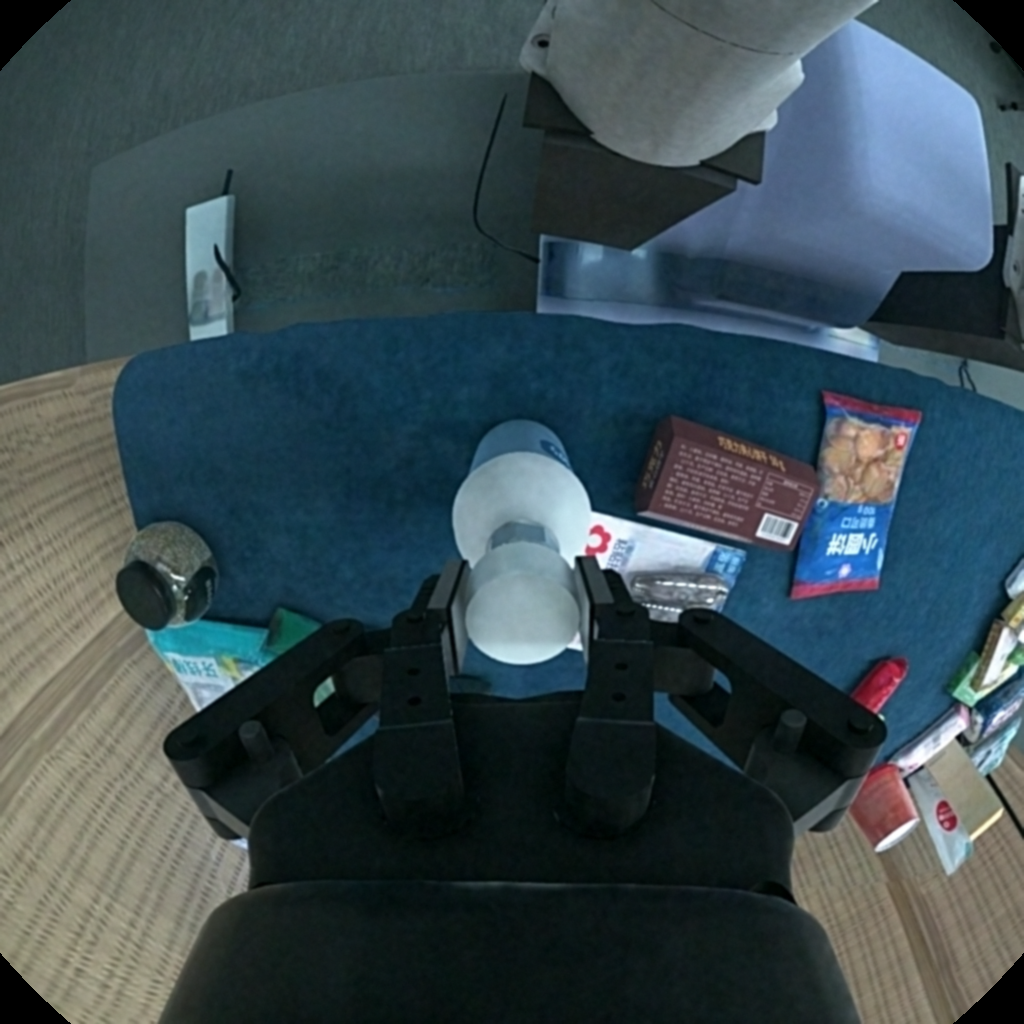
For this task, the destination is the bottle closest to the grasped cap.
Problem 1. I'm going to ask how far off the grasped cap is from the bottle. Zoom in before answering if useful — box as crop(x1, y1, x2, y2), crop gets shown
crop(430, 460, 640, 670)
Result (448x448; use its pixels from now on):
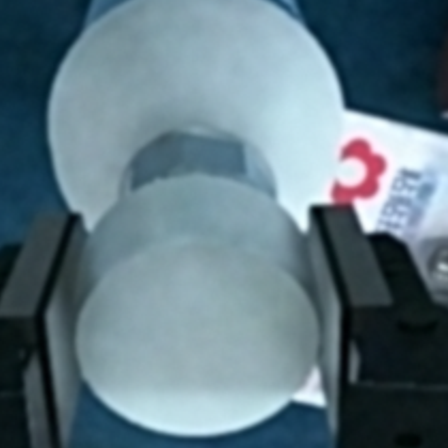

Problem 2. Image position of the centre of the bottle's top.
(198, 236)

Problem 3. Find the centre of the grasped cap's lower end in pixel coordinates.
(196, 278)

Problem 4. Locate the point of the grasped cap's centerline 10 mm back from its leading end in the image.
(197, 316)

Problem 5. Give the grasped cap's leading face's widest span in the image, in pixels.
233

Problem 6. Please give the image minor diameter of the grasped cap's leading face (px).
193

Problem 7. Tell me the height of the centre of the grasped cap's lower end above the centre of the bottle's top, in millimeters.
30

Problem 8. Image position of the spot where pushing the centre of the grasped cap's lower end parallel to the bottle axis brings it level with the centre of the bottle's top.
(194, 188)

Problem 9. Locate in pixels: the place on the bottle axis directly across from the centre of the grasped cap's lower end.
(200, 331)

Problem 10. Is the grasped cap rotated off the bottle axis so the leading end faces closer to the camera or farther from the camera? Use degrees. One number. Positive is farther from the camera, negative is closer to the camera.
-2

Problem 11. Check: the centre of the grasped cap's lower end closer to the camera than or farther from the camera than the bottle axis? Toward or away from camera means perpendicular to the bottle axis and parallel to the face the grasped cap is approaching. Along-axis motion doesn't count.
closer

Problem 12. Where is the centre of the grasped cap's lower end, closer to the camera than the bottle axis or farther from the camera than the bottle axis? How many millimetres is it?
10 mm closer

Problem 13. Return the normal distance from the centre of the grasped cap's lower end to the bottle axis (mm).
10
